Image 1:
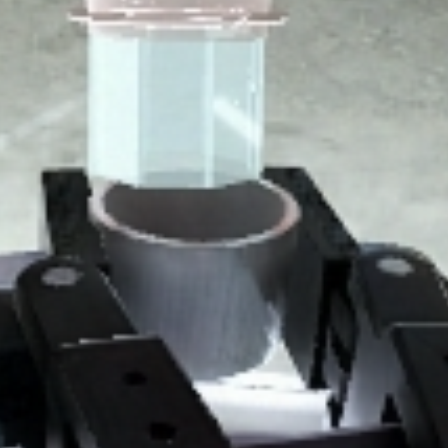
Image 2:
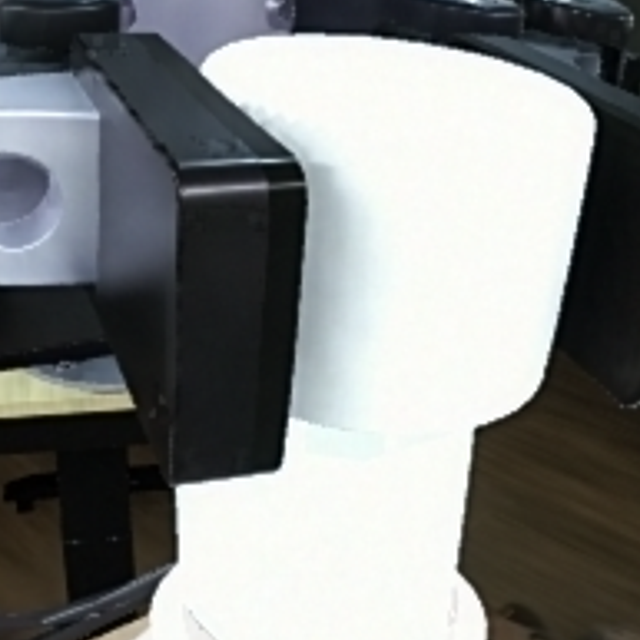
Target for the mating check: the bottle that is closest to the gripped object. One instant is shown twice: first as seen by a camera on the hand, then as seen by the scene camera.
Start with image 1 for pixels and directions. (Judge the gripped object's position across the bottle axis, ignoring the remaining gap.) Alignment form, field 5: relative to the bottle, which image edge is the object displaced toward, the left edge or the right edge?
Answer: Right edge
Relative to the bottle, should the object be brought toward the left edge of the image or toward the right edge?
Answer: It should be brought toward the left edge.
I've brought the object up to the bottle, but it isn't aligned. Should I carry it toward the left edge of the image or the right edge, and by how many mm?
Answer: The left edge, 3.3 mm
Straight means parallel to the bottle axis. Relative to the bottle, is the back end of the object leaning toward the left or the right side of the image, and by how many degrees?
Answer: Toward the left side, 1.9 degrees
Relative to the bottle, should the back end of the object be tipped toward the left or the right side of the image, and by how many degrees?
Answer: Toward the right side, 1.9 degrees
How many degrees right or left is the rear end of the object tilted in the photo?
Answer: 1.9° left.
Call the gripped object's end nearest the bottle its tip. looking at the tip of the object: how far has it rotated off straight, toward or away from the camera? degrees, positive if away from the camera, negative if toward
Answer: -8.5°
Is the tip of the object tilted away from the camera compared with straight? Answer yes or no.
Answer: no
